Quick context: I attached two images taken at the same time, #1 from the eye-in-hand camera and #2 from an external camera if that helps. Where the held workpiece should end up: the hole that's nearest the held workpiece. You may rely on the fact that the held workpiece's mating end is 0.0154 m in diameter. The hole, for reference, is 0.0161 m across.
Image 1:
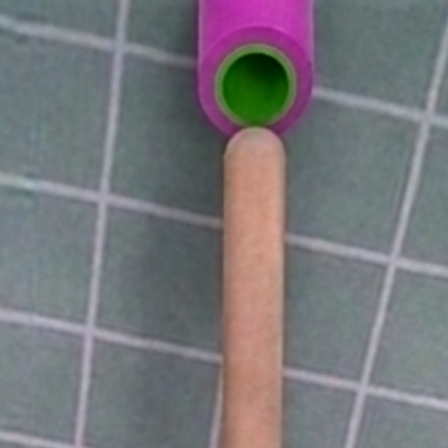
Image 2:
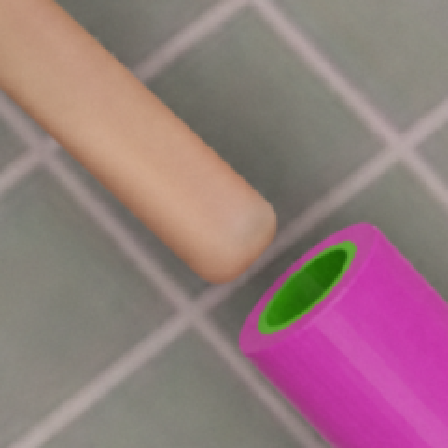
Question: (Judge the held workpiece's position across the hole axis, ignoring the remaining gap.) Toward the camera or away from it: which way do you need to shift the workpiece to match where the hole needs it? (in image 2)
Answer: Toward
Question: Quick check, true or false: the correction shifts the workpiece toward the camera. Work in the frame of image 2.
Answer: True
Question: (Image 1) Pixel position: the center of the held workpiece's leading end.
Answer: (255, 142)
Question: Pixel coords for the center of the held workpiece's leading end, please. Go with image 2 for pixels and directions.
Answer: (253, 257)
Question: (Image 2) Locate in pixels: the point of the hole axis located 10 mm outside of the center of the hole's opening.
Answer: (262, 241)
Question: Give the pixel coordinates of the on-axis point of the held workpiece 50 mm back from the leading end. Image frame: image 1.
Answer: (253, 344)
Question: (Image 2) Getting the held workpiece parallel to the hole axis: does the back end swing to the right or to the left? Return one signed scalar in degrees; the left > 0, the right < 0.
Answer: -3
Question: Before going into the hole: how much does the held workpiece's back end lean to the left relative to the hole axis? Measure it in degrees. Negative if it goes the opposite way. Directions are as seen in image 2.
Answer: +3
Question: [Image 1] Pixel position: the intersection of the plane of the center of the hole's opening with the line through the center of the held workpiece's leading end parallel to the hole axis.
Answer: (255, 118)
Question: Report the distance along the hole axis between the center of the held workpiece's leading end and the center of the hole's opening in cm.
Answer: 0.71 cm
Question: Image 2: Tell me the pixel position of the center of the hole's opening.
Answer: (306, 287)
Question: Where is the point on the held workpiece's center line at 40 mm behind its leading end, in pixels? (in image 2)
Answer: (61, 77)
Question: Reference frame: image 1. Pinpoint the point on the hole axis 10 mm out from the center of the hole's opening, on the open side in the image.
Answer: (255, 124)
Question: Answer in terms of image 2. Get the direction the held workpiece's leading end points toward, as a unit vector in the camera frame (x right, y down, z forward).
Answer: [0.73, 0.68, 0.11]
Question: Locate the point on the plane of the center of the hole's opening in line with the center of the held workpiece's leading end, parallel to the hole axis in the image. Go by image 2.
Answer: (284, 290)
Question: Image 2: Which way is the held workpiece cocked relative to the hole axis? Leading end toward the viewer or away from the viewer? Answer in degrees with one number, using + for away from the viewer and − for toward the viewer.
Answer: -9
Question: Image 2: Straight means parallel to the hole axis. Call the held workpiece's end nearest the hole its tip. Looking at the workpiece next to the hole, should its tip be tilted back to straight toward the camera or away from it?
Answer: Its tip should be tilted back away from the camera.
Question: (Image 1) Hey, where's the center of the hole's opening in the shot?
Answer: (255, 88)
